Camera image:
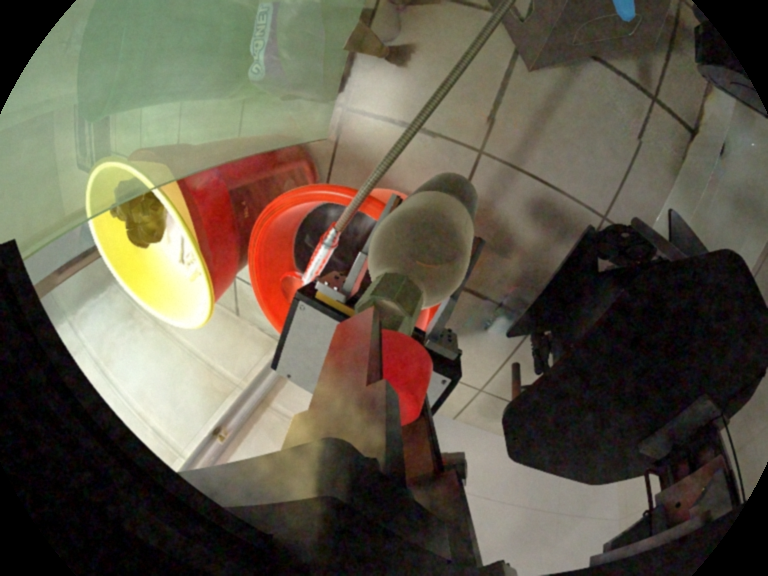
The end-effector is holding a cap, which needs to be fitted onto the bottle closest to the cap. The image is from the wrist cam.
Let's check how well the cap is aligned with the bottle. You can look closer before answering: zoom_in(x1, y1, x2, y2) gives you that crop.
zoom_in(290, 280, 440, 430)
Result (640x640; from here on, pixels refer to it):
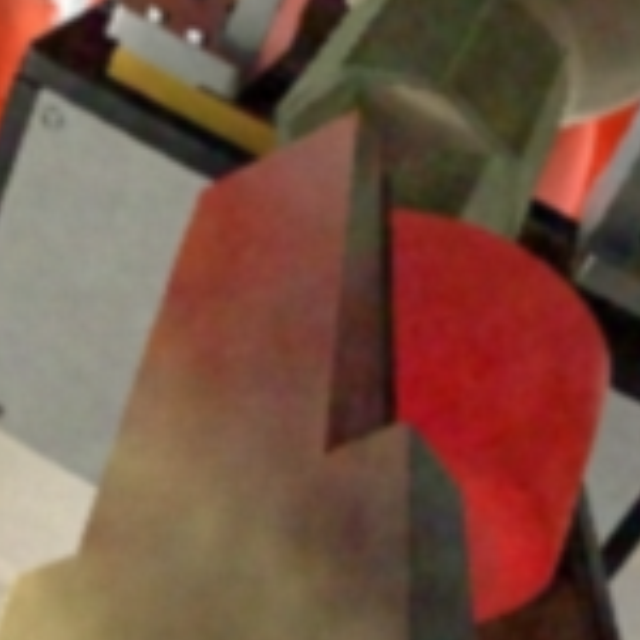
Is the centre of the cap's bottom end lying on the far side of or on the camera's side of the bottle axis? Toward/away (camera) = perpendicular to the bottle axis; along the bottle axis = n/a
Far side
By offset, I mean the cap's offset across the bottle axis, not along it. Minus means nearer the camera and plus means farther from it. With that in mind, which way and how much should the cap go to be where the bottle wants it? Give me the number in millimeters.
-4 mm
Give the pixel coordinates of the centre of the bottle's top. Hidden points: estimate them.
[393, 178]
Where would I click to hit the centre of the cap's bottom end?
[444, 332]
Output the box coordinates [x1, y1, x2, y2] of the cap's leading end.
[290, 200, 608, 444]
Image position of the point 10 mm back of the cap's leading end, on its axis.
[409, 411]
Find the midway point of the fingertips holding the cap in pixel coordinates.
[401, 338]
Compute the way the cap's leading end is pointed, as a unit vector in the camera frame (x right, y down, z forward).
[0.32, -0.51, 0.80]
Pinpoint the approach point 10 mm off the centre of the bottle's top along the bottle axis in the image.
[358, 244]
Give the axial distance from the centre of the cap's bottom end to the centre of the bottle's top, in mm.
11 mm
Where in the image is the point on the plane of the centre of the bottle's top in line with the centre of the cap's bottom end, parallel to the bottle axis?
[477, 254]
